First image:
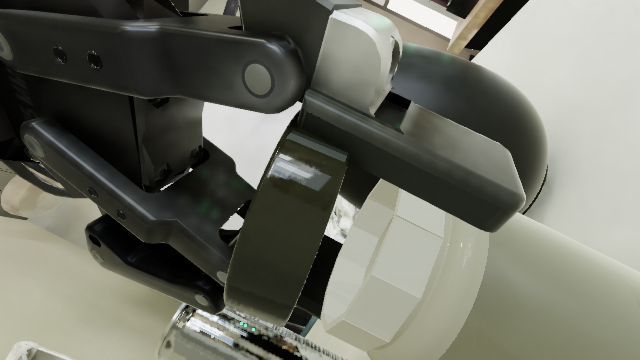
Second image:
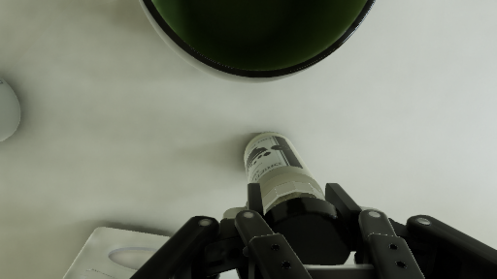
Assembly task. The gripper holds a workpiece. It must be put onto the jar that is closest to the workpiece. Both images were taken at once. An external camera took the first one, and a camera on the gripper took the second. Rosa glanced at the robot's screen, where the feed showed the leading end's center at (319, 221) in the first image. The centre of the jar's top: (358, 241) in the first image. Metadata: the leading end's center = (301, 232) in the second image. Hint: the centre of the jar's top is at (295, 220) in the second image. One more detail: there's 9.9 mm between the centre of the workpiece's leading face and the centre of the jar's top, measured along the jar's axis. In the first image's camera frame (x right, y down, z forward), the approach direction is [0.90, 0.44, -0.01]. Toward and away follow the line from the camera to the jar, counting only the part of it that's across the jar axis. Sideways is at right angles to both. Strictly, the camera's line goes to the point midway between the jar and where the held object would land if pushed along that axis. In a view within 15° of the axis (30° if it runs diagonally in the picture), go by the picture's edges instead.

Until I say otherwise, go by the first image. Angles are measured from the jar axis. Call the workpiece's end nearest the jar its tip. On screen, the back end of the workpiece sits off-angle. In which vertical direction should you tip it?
Up
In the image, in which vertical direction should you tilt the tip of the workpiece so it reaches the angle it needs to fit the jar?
Down
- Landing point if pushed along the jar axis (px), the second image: (296, 220)
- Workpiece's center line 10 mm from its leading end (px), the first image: (277, 205)
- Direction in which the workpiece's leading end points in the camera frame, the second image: [-0.02, -0.41, 0.91]
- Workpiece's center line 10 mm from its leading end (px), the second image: (305, 247)
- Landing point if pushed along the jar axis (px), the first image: (359, 241)
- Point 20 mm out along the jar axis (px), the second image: (305, 246)
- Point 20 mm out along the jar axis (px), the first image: (278, 201)
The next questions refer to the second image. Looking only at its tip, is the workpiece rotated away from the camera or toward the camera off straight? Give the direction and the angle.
Toward the camera, 2°
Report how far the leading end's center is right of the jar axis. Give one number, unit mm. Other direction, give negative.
0
